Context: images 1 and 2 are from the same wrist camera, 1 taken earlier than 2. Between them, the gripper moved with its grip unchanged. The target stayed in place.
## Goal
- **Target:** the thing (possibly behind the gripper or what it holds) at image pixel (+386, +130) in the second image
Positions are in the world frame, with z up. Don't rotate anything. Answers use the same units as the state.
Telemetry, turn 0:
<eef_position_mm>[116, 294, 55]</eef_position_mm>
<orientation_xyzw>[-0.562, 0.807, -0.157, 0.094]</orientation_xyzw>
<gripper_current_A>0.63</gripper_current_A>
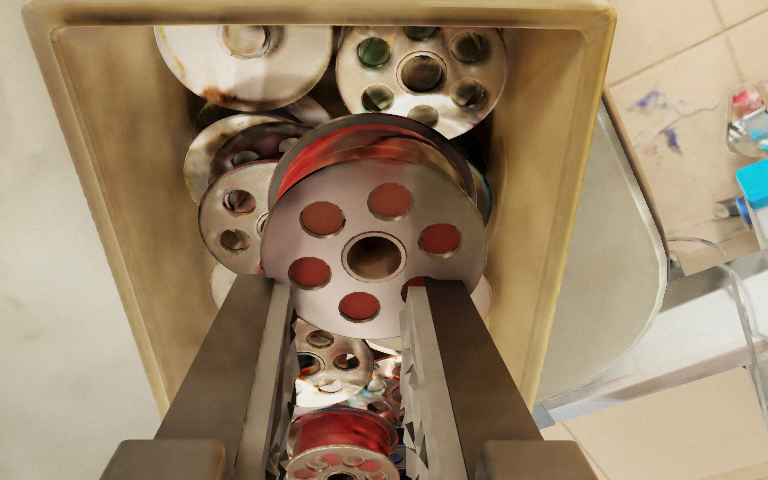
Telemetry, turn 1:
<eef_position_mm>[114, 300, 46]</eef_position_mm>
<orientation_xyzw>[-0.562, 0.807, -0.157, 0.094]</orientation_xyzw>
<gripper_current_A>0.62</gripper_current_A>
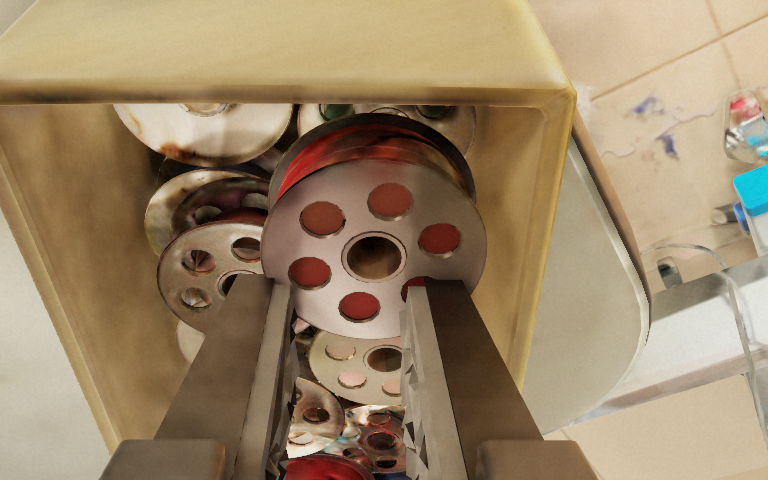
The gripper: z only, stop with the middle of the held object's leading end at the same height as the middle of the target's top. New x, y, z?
[114, 300, 28]

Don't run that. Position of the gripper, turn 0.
[116, 294, 55]

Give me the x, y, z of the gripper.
[114, 300, 46]
